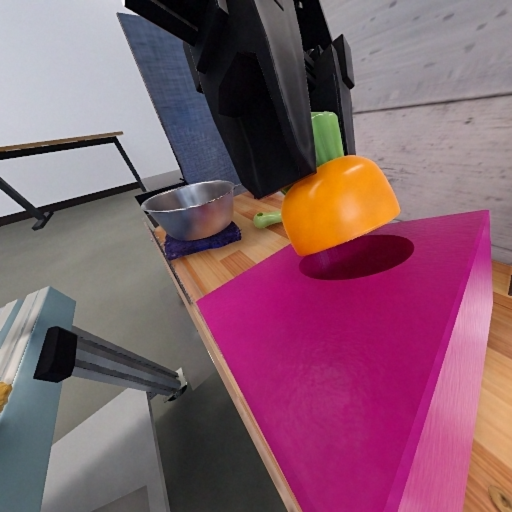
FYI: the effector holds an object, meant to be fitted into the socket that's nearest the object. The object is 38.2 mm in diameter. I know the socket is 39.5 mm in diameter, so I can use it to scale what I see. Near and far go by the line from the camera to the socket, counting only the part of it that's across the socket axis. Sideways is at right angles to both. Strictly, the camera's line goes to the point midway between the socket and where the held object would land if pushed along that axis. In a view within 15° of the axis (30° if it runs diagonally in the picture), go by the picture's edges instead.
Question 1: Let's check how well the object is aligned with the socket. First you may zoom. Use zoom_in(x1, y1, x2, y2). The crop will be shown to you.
zoom_in(250, 100, 490, 340)
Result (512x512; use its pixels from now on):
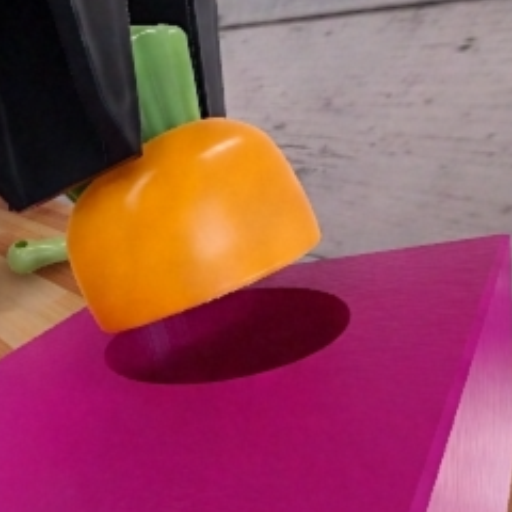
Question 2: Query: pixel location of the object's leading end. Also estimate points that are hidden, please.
[196, 292]
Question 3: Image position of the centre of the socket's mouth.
[205, 328]
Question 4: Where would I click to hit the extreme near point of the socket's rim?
[220, 381]
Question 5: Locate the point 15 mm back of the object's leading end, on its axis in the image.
[161, 221]
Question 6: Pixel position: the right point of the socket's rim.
[345, 299]
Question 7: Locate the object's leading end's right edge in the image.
[322, 239]
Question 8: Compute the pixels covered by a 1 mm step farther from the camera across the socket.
2.0
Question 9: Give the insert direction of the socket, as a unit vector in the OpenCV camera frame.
[0.39, 0.89, 0.23]
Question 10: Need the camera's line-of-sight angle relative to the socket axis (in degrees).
67.3
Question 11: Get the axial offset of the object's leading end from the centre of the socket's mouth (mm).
7.3
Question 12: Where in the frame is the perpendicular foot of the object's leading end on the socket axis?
[195, 293]
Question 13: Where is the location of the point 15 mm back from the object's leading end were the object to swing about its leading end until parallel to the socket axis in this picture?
[175, 214]
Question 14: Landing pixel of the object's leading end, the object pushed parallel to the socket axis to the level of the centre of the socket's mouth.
[206, 326]
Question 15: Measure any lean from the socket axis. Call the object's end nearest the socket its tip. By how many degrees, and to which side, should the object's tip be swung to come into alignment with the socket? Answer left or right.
9.3 degrees, left
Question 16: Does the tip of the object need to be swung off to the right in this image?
No.
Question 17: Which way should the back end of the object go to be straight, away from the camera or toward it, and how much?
Toward the camera, 10.9 degrees.
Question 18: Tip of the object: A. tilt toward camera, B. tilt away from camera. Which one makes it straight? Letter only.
B
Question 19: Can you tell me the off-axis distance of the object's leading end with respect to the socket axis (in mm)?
0.8
